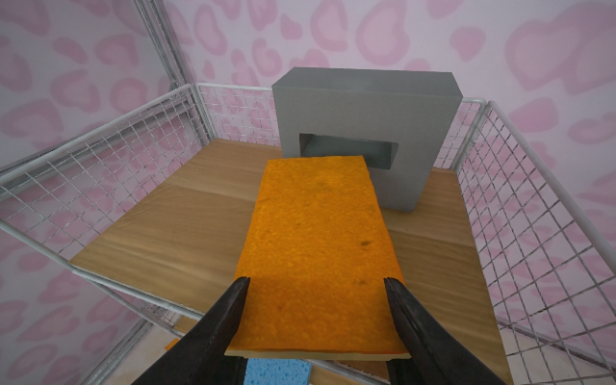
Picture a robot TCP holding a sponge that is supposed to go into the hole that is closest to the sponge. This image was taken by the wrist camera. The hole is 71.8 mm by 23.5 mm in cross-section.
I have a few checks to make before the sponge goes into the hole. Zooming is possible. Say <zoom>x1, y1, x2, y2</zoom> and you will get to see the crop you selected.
<zoom>110, 70, 420, 380</zoom>
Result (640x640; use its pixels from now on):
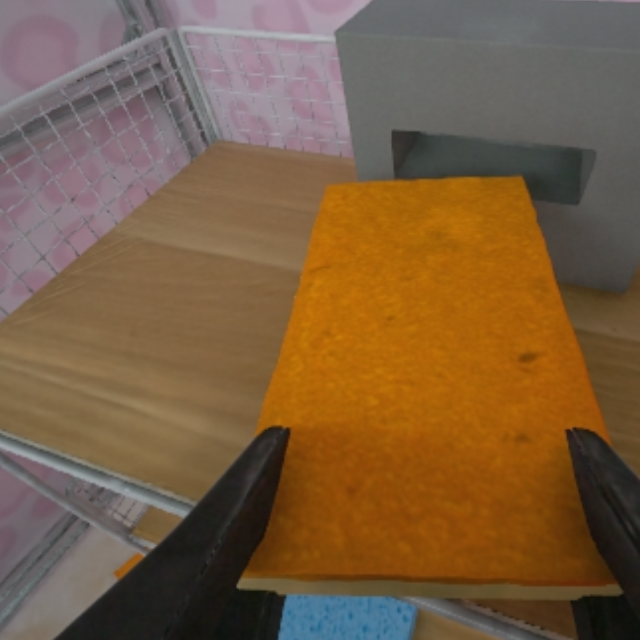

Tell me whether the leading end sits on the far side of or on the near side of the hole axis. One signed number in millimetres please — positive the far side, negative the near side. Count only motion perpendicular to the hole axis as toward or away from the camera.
10.2

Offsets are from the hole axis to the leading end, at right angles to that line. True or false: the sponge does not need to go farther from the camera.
True

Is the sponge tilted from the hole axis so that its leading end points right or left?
left

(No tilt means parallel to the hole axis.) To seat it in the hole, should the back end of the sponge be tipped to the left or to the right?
left
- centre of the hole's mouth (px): (485, 167)
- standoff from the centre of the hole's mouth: 17.0 mm
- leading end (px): (423, 198)

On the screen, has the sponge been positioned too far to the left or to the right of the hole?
It has been positioned too far to the left.

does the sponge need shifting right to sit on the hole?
yes

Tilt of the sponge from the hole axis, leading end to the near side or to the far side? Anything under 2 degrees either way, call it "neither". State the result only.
far side

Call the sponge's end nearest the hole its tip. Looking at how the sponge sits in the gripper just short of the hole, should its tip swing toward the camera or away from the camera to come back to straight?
Its tip should swing 7.9° toward the camera.

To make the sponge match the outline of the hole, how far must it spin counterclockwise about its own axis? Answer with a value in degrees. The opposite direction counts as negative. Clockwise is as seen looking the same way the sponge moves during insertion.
-0.3
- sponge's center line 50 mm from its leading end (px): (424, 303)
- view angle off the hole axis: 34.4 degrees
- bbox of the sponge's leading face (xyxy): [333, 173, 519, 219]
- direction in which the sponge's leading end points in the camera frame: [0.02, -0.66, 0.75]
